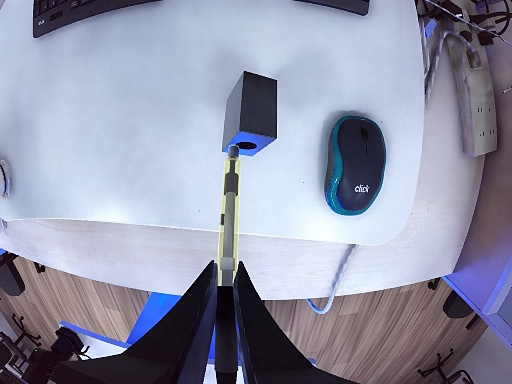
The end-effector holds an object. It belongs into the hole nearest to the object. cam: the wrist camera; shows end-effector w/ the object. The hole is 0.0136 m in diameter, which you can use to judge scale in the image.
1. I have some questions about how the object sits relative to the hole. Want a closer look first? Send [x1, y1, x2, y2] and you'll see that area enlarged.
[190, 100, 290, 200]
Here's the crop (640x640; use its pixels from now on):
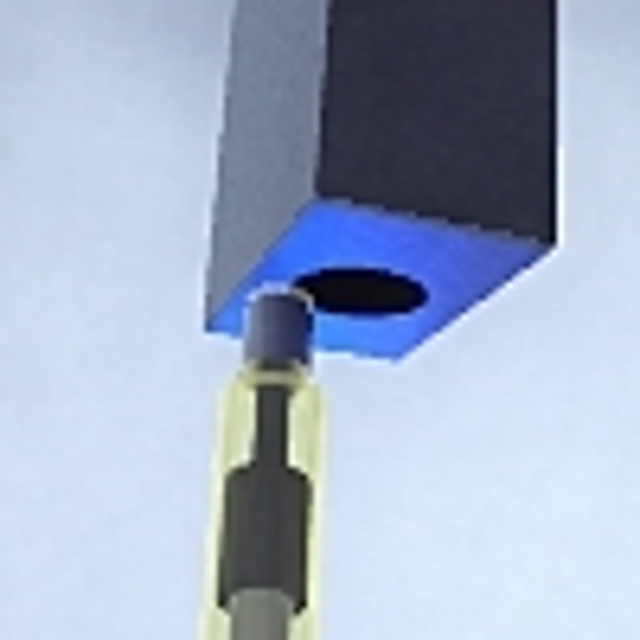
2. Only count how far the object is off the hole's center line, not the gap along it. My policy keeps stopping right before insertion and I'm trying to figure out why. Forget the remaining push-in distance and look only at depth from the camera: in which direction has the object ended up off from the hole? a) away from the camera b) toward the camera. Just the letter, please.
b
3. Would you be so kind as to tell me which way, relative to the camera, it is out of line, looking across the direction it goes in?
Toward the camera
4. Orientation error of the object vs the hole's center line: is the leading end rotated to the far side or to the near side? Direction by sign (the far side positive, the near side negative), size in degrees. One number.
+18
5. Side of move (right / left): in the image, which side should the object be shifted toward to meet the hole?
Right
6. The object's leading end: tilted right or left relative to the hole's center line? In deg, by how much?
1° left
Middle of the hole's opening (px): (358, 293)
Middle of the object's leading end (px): (280, 302)
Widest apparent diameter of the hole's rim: 141 px
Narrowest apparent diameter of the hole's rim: 49 px
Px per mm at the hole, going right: 10.3
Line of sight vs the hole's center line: 69°
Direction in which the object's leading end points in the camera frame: [0.00, -0.89, 0.45]
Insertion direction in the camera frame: [0.04, -0.99, 0.15]
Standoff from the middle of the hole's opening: 3.1 mm
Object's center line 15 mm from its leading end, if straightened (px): (269, 458)
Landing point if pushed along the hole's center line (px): (282, 272)
